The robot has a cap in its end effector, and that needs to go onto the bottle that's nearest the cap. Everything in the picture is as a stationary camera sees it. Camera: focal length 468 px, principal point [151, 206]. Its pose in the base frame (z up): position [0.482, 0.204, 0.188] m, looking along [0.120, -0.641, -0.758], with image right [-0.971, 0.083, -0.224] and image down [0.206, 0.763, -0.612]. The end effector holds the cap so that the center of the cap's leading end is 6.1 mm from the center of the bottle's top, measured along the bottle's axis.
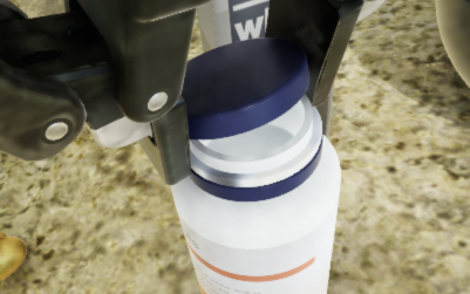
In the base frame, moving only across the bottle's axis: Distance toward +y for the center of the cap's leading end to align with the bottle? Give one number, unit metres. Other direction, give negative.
0.002

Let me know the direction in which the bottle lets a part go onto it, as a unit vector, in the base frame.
[0.00, 0.00, -1.00]

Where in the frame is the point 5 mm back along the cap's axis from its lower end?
[227, 79]

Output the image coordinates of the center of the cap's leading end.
[231, 96]

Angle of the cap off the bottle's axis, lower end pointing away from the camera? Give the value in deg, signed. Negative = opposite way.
-11

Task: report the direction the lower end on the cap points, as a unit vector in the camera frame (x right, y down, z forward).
[0.35, 0.73, 0.58]

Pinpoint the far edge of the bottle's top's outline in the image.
[242, 77]

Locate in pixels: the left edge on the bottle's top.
[184, 124]

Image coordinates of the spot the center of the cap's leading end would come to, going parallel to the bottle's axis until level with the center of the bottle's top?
[234, 114]

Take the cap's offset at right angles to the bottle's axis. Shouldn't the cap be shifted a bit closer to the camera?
Yes

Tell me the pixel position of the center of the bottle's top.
[247, 116]

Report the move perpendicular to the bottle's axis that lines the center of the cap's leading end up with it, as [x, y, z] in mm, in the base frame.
[-3.1, 2.0, 0.0]

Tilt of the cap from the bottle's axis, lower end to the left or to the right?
right

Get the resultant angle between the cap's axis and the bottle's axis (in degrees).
14
